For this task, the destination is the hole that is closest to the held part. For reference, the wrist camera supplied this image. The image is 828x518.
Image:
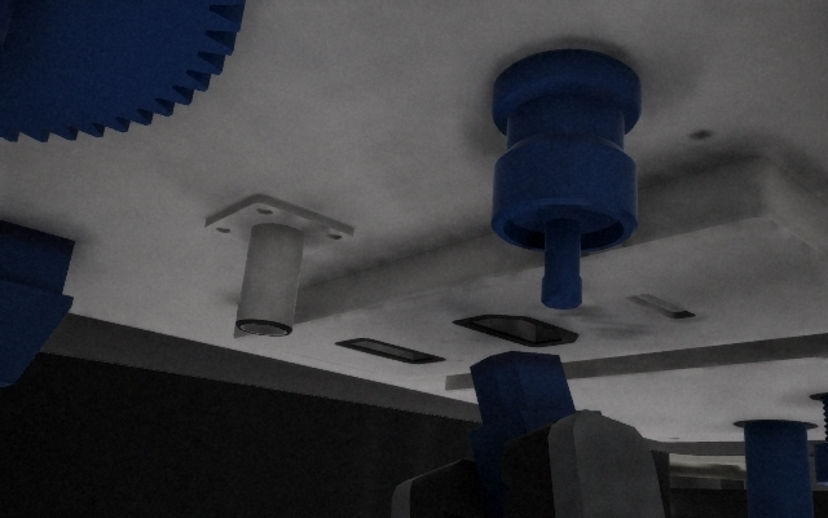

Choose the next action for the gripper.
Tilt the held part's back end 17° left and 4° away from the camera, pivoting on its leading end. Then push it straight in.

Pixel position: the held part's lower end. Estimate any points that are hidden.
[519, 360]

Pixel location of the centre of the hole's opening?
[521, 331]

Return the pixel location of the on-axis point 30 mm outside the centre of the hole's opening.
[515, 508]

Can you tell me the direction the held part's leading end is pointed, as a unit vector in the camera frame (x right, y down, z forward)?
[-0.20, -0.89, 0.42]

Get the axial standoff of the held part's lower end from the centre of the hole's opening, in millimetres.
5.3 mm

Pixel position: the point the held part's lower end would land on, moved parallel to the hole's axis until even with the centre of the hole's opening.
[520, 331]

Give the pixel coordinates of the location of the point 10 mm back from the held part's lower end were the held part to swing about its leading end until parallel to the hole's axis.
[517, 418]
